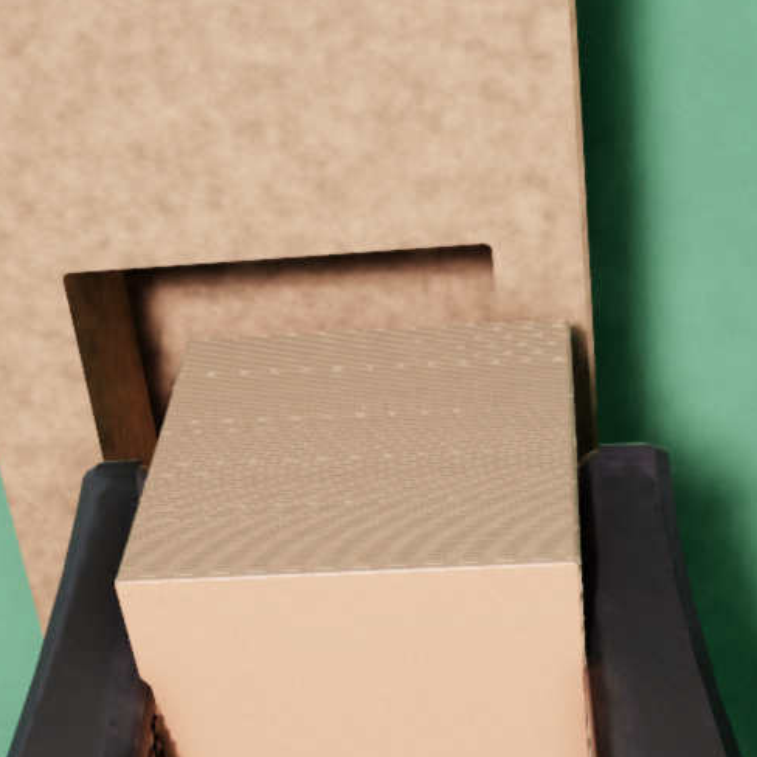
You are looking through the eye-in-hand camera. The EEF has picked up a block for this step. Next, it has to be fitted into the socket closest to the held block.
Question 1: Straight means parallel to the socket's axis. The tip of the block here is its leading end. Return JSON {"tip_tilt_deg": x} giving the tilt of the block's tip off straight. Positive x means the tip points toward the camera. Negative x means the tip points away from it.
{"tip_tilt_deg": 7}
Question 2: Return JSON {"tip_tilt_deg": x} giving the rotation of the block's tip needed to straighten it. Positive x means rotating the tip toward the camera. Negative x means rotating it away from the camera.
{"tip_tilt_deg": -7}
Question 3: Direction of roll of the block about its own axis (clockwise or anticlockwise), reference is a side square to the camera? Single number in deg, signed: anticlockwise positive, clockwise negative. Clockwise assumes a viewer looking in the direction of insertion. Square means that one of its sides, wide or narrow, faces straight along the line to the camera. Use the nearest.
+11
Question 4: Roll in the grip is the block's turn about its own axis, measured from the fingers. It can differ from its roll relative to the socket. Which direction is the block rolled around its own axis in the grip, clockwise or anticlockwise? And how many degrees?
anticlockwise, 1°
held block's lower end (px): (396, 473)
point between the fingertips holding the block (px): (384, 503)
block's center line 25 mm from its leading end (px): (374, 685)
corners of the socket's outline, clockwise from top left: (61, 273), (491, 243), (520, 590), (137, 613)
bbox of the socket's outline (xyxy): [61, 243, 520, 613]
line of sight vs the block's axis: 38°
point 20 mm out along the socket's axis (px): (274, 572)
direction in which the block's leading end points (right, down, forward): [0.02, -0.58, 0.81]
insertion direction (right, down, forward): [0.01, -0.49, 0.87]
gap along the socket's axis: 3.2 mm
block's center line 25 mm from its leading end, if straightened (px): (376, 654)
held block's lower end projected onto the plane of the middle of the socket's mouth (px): (398, 454)
